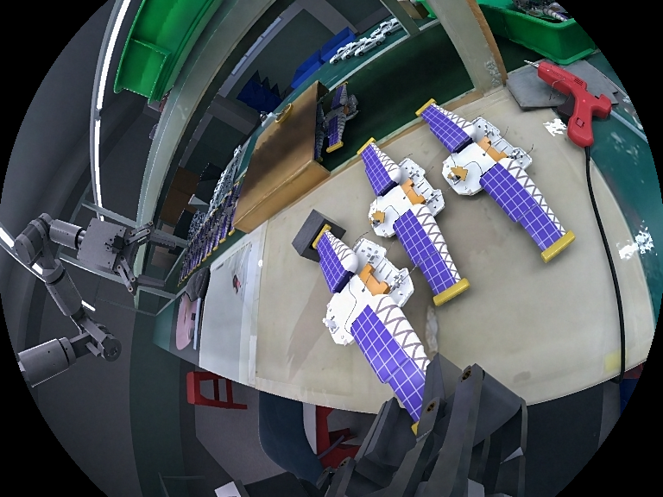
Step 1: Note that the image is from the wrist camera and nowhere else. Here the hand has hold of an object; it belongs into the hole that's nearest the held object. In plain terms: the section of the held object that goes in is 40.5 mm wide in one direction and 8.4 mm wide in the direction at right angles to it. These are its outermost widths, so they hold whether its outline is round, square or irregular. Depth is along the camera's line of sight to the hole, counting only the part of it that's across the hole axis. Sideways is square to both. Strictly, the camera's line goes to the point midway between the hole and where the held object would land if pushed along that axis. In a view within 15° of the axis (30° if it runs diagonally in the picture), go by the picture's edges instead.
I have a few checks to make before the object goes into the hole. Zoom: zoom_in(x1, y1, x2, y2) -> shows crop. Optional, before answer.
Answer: zoom_in(300, 210, 410, 320)
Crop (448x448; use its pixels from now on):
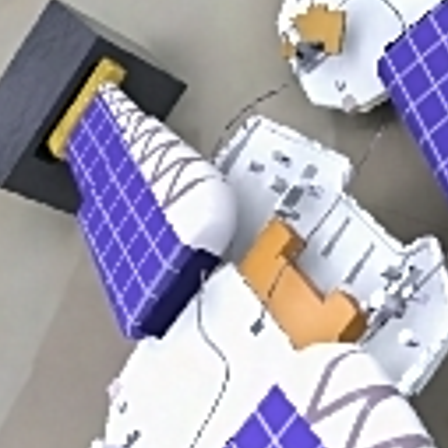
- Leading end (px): (82, 104)
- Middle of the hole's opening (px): (73, 114)
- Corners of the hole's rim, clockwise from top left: (93, 61), (115, 73), (53, 165), (31, 156)
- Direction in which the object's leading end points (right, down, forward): [-0.29, -0.43, 0.86]
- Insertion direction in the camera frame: [-0.47, -0.49, 0.73]
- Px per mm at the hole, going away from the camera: 2.0
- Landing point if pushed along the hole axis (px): (80, 102)

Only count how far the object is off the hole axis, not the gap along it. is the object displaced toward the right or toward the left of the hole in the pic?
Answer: toward the right

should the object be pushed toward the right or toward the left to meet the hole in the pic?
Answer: toward the left

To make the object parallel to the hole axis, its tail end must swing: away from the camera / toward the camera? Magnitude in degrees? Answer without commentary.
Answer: Away, 12 deg

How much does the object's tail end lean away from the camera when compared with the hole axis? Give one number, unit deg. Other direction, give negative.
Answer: -12

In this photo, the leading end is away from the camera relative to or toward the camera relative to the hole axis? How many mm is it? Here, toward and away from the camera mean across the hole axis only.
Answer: Toward, 2.1 mm

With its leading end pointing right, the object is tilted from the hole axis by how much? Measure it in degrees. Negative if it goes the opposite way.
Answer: +5

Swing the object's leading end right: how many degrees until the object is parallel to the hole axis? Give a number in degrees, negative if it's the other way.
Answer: -5
